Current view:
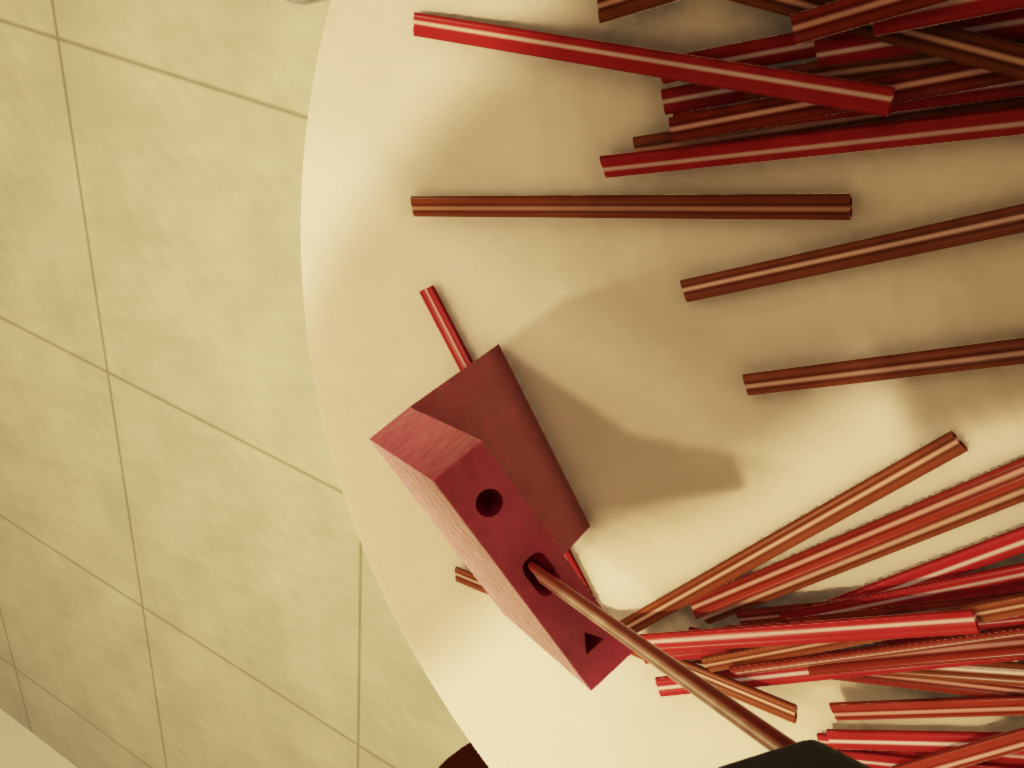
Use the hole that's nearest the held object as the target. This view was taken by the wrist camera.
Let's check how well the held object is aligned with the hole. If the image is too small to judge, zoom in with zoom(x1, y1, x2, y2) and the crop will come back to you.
zoom(440, 440, 620, 620)
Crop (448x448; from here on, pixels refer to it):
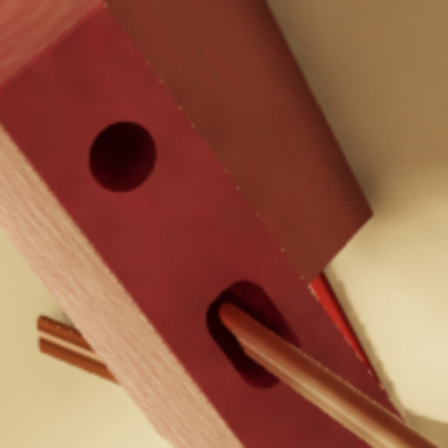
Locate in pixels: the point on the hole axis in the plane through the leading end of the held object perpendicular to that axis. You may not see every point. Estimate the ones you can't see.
(287, 359)
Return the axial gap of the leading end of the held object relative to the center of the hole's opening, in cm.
0.74
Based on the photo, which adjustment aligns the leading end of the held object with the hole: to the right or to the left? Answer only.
right
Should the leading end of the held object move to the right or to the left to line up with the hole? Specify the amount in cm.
0.44 cm right
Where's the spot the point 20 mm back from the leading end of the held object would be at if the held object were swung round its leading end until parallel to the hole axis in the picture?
(342, 402)
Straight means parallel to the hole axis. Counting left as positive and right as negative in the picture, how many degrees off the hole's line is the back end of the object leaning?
5°
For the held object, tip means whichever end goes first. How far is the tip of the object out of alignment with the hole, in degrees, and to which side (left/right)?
5 degrees, right
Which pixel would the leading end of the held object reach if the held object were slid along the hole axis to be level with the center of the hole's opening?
(209, 307)
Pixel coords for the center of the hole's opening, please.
(253, 334)
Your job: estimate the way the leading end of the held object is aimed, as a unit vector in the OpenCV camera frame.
[-0.29, -0.04, 0.96]
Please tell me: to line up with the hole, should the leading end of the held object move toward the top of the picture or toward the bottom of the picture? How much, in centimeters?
0.30 cm down
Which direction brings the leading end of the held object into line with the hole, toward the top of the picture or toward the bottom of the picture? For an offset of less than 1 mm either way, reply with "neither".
down
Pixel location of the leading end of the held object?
(242, 331)
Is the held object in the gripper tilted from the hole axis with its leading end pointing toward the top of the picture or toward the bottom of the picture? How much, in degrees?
4° down
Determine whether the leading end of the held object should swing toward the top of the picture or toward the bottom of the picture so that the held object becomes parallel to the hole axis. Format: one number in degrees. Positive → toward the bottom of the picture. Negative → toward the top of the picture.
-4
